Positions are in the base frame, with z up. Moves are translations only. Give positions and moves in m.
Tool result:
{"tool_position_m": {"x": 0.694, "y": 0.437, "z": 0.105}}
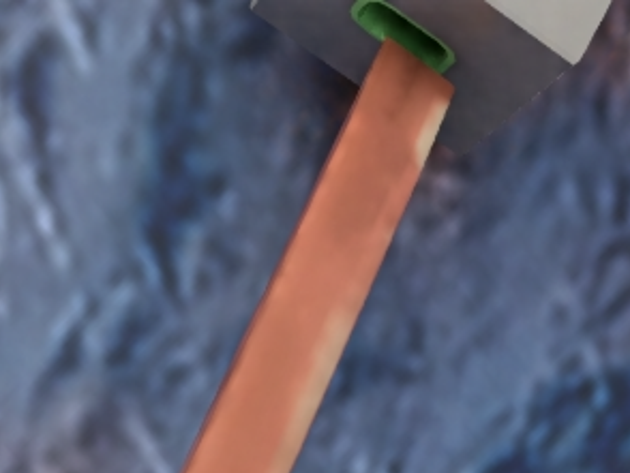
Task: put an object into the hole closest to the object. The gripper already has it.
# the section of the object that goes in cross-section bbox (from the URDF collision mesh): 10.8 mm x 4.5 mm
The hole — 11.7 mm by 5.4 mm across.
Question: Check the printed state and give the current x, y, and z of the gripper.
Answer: {"x": 0.694, "y": 0.437, "z": 0.105}
